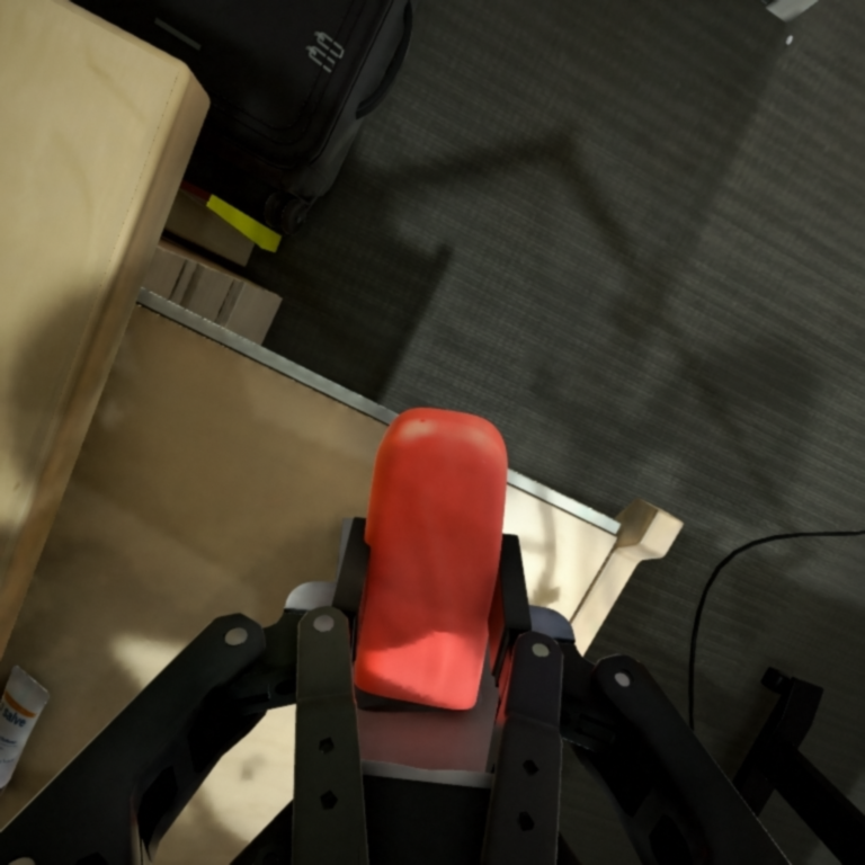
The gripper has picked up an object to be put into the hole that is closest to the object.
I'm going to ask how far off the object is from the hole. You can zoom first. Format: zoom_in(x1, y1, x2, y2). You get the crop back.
zoom_in(150, 290, 630, 770)
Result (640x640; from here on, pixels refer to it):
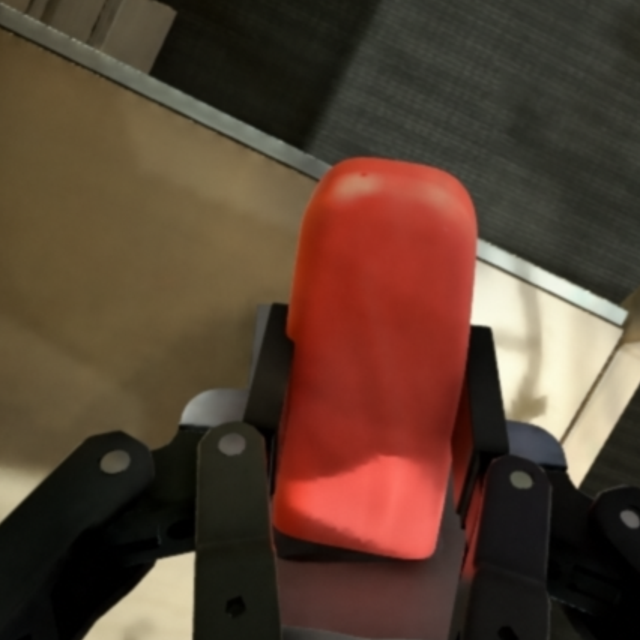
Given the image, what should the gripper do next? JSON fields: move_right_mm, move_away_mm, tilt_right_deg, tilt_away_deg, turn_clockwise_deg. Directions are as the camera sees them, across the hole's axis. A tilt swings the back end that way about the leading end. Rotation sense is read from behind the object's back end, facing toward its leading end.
{"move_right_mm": 0.1, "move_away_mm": 0.2, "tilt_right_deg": 1, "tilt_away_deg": 0, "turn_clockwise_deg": -12}
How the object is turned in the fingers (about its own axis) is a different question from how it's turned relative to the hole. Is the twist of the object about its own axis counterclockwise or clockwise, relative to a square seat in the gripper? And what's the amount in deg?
6° clockwise
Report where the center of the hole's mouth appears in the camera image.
(355, 523)
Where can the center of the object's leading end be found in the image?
(355, 517)
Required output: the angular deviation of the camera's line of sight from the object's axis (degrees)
36
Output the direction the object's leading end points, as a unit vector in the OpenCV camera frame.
[-0.09, 0.87, 0.48]
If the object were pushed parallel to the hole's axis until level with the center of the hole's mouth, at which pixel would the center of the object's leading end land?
(355, 524)
